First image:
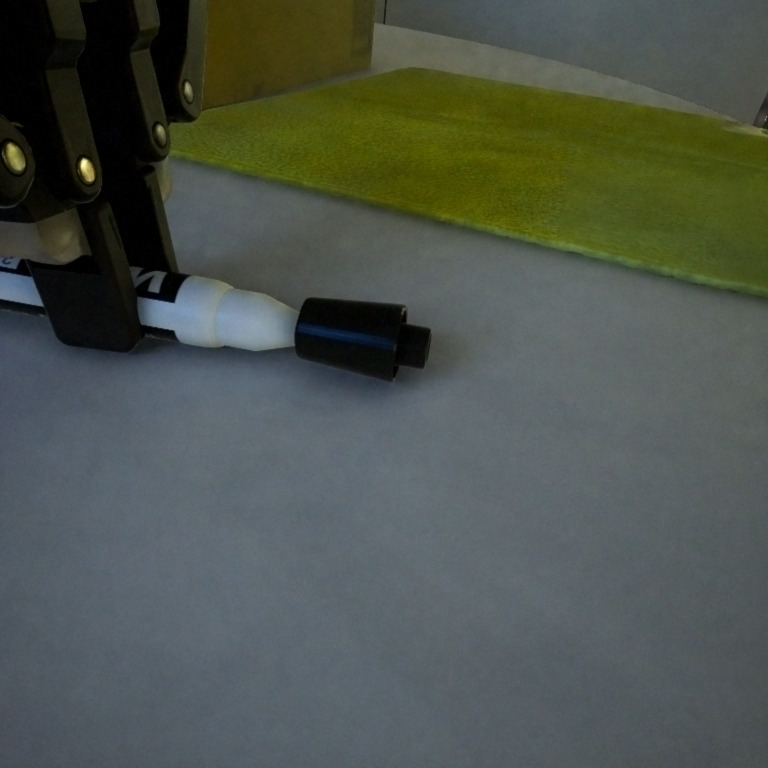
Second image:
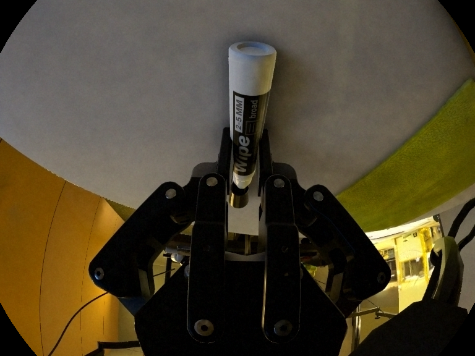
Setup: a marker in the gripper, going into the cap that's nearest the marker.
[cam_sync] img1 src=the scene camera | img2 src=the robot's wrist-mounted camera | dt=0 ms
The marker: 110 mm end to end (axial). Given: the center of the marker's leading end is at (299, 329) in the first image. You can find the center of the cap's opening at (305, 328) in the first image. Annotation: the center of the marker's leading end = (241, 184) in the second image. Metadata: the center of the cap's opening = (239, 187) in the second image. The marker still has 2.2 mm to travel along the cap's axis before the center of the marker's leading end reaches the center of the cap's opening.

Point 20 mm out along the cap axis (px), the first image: (227, 315)
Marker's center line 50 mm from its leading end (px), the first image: (110, 294)
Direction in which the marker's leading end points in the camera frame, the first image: [0.98, 0.19, -0.09]
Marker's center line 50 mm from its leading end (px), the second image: (245, 145)
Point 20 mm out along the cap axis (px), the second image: (240, 174)
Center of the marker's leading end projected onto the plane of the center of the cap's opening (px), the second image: (241, 185)
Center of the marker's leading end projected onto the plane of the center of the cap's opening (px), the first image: (307, 331)
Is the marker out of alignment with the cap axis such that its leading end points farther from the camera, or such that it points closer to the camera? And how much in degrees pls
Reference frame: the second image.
Farther, 1°
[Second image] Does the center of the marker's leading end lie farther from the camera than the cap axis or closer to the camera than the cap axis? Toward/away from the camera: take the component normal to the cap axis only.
Farther
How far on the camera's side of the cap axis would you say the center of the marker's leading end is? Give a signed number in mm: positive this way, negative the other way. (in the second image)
-1.9
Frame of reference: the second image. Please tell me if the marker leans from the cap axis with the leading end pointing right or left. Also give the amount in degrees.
0°
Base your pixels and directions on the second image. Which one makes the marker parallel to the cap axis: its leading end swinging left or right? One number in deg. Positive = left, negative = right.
0
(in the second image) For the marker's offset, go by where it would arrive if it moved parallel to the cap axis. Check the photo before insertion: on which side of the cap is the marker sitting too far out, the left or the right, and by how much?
The right, 1.6 mm
